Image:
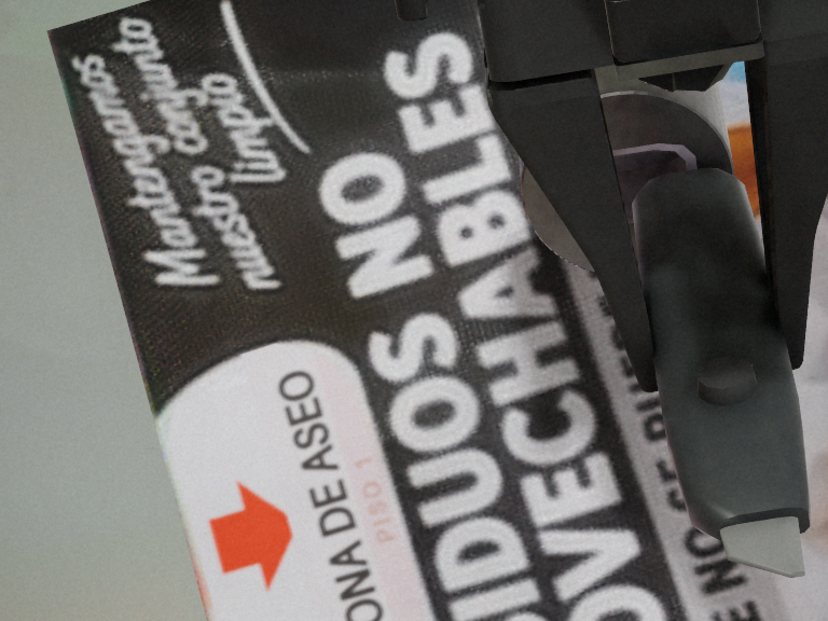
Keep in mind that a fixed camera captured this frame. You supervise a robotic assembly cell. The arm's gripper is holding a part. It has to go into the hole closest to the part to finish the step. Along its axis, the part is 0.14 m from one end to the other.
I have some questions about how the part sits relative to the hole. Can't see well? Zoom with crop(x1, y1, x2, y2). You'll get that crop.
crop(398, 90, 828, 520)
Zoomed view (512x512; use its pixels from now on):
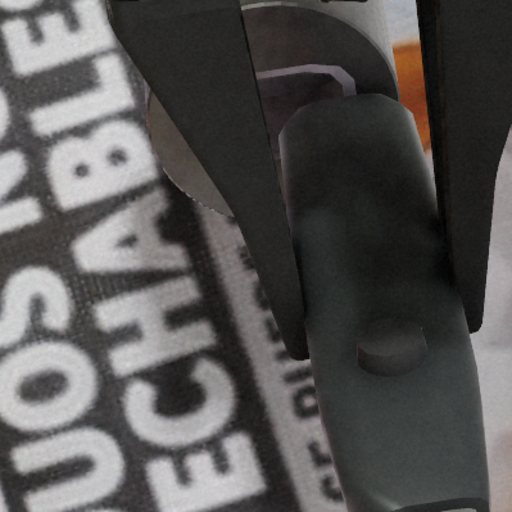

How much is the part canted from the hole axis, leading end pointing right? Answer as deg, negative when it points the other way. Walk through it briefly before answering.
Leading end at x=343, y=119
50 mm back along its center line: x=371, y=267
If it were straight, that would be at x=365, y=265
The difference has a component of 6.5 px right
At about 5.82 px/mm, that's 6.5 / 5.82 = 1.1 mm
Its tail end leans asin(1.1 / 50) = 1° that way, so its leading end points left
Answer: -1

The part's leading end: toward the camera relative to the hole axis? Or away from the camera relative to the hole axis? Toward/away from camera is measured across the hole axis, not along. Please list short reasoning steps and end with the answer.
Leading end at x=343, y=119, hole at x=273, y=115
Gap along the axis ≈ 0.4 mm
Pushed straight in, it lands at x=343, y=118
Its miss has a component of 12.8 px away from the camera
Scale that way ≈ 4.71 px/mm
Offset = 12.8 / 4.71 = 2.7 mm
Answer: Away

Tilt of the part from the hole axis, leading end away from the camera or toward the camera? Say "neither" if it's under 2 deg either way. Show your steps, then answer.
Leading end at x=343, y=119
50 mm back along its center line: x=371, y=267
If it were straight, that would be at x=365, y=265
The difference has a component of 2.1 px away from the camera
At about 4.88 px/mm, that's 2.1 / 4.88 = 0.4 mm
Its tail end leans asin(0.4 / 50) = 0° that way
Answer: neither

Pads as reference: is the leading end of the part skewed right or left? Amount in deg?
0 deg

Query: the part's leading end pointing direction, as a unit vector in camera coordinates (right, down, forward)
[-0.03, -0.54, 0.84]

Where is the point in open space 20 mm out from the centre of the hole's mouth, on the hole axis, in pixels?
x=280, y=171

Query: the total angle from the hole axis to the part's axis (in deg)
1 deg
